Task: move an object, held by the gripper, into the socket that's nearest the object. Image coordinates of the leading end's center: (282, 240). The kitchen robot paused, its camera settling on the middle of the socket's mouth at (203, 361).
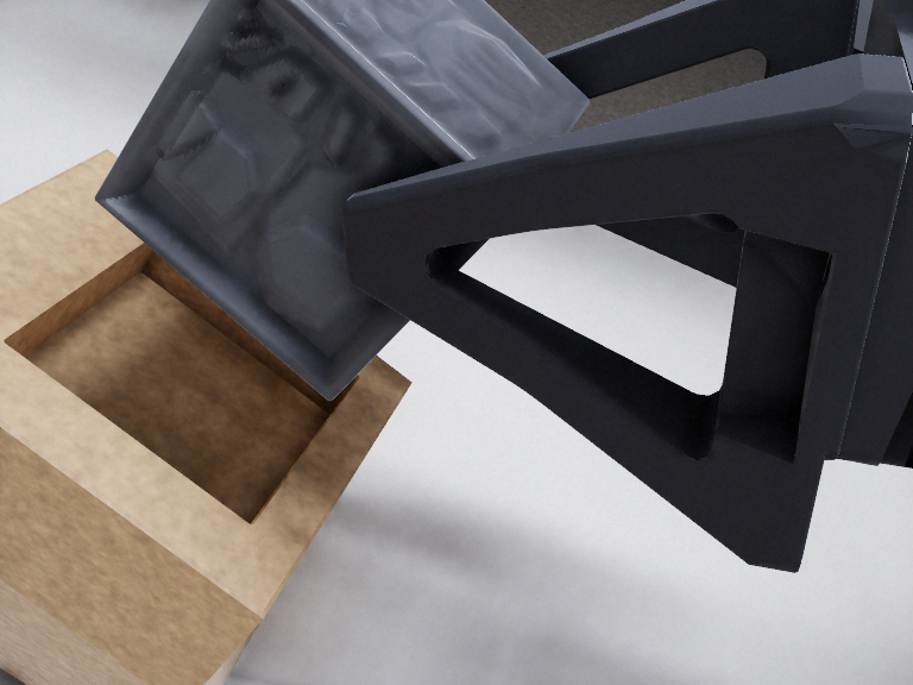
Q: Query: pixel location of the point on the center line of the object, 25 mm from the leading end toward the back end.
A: (350, 154)
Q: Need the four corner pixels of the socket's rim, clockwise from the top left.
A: (2, 341), (164, 227), (360, 376), (252, 525)
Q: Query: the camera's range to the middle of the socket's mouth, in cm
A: 21.7 cm
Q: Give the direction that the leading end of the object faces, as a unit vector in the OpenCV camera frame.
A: [-0.59, 0.57, 0.57]
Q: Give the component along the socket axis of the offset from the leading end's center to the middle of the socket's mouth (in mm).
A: 34.9 mm
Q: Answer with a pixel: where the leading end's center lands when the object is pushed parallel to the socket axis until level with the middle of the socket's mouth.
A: (208, 354)
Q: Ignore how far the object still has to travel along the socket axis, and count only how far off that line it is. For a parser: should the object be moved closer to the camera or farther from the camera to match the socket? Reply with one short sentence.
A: It should be moved closer to the camera.
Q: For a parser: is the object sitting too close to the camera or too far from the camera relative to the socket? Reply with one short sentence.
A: It is too far from the camera.
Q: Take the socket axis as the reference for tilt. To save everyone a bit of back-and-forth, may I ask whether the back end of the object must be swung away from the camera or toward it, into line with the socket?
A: Away
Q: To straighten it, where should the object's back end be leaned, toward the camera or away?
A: It should be leaned away from the camera.
